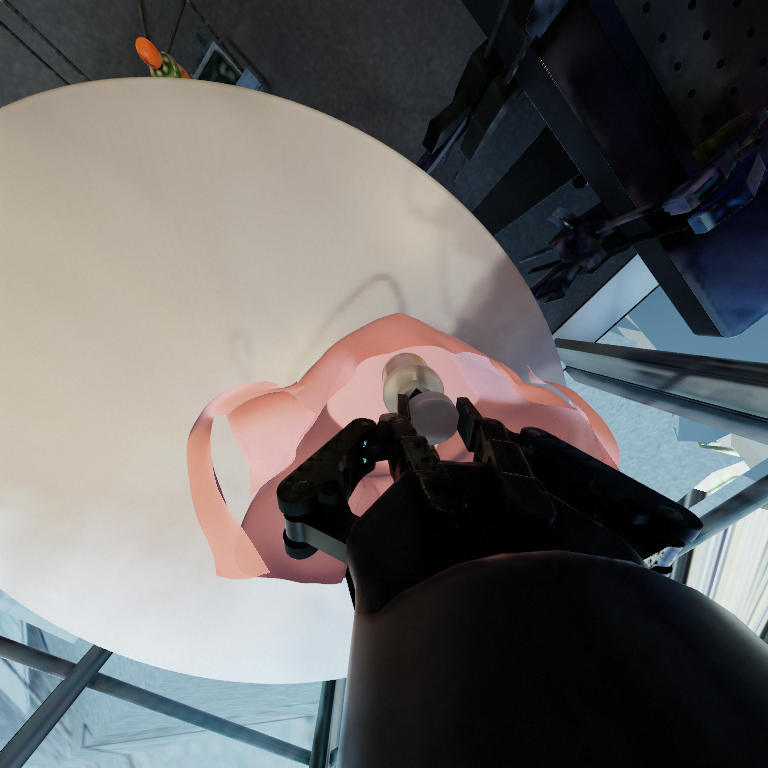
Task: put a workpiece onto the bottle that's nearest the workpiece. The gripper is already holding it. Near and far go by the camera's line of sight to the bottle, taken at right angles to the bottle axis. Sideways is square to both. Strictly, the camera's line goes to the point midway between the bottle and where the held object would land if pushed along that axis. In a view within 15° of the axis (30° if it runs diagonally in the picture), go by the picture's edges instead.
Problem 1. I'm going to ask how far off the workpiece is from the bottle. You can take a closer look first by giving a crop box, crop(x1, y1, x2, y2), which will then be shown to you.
crop(360, 360, 460, 460)
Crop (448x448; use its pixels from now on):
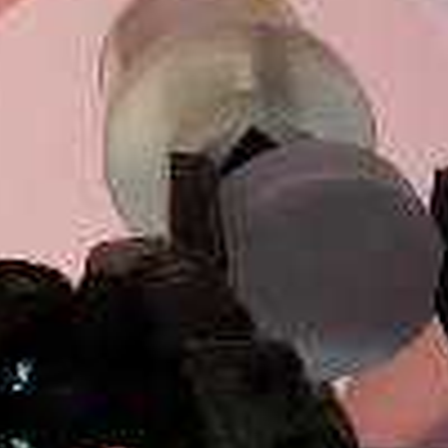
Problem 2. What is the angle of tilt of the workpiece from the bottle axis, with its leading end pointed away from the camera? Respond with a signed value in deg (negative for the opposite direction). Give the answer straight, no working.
-7
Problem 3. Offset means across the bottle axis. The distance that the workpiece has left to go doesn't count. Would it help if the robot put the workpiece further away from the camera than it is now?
No
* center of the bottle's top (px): (261, 204)
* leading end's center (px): (309, 243)
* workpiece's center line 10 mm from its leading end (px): (322, 277)
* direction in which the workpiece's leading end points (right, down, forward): [-0.03, -0.42, 0.91]
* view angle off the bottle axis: 25°
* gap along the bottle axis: 9 mm
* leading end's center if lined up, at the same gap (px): (270, 226)
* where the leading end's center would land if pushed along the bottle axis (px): (298, 221)
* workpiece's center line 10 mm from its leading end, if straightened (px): (322, 270)
